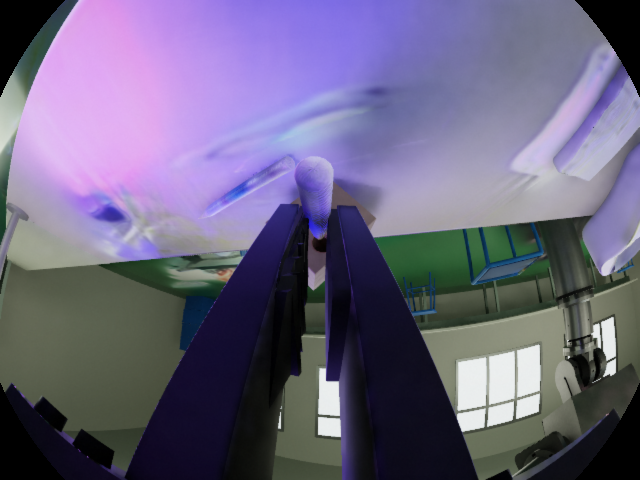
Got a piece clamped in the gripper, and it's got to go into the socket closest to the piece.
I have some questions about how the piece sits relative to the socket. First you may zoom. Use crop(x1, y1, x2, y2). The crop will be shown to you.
crop(270, 170, 370, 270)
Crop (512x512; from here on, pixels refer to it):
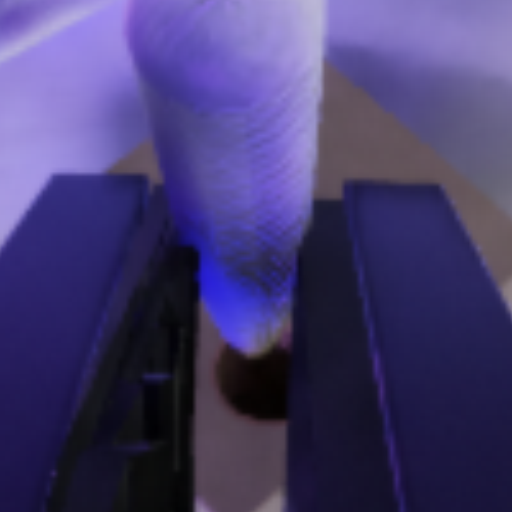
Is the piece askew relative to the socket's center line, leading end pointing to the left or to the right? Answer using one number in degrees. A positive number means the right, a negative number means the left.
2
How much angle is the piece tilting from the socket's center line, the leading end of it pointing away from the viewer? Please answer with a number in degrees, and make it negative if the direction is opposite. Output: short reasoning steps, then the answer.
If it were straight, the piece would be seen about 25° from end-on
It's seen about 12° from end-on
Its back end leans 25 - 12 = 13° toward the viewer, so its leading end points away from the viewer
Answer: 13
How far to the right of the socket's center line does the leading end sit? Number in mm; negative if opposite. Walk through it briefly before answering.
Leading end at (254, 340), socket at (268, 372)
Gap along the axis ≈ 8.8 mm
Pushed straight in, it lands at (249, 380)
Its miss has a component of 17.6 px to the left
Scale that way ≈ 10.62 px/mm
Offset = 17.6 / 10.62 = 1.7 mm
Answer: -1.7
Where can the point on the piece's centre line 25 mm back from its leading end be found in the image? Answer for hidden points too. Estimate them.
(248, 260)
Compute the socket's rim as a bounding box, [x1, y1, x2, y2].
[216, 325, 319, 421]
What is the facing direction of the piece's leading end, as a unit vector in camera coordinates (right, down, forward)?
[0.02, 0.20, 0.98]
